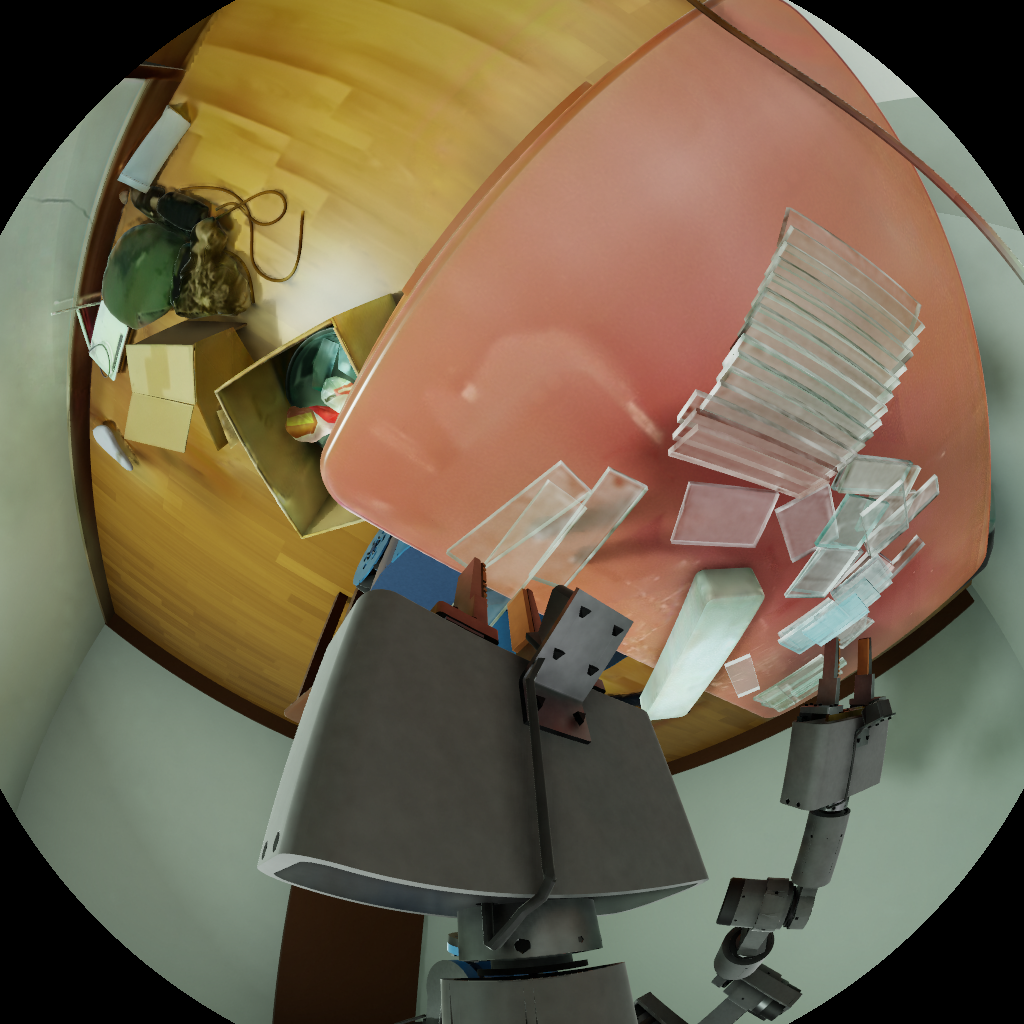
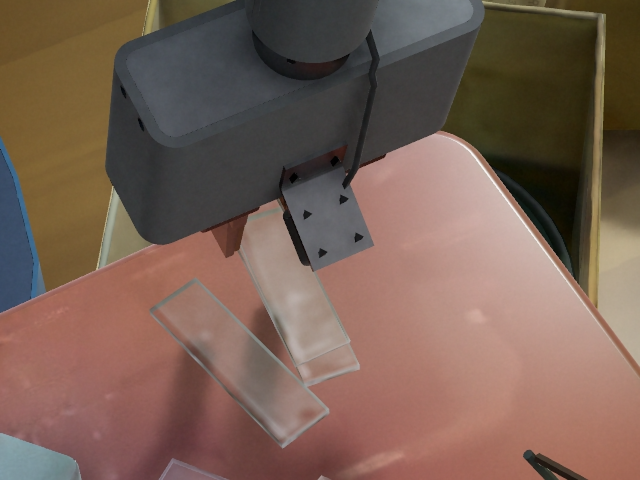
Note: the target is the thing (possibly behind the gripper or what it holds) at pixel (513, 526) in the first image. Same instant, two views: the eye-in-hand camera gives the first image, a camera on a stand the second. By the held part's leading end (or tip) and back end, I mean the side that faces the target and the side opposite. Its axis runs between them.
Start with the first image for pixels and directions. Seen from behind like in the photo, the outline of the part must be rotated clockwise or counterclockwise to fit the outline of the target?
clockwise

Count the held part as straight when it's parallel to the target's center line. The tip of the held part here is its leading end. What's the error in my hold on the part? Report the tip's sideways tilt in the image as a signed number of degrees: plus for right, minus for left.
-11°

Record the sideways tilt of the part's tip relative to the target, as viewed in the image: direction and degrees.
Left, 11°

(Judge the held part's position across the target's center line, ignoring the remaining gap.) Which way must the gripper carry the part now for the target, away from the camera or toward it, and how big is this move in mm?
Toward the camera, 7.9 mm.

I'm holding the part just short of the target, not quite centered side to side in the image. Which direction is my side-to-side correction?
Leftward.

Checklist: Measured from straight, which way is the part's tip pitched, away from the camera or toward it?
The tip is pitched 19° away from the camera.

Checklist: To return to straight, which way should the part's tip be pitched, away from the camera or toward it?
The tip should be pitched 19° toward the camera.
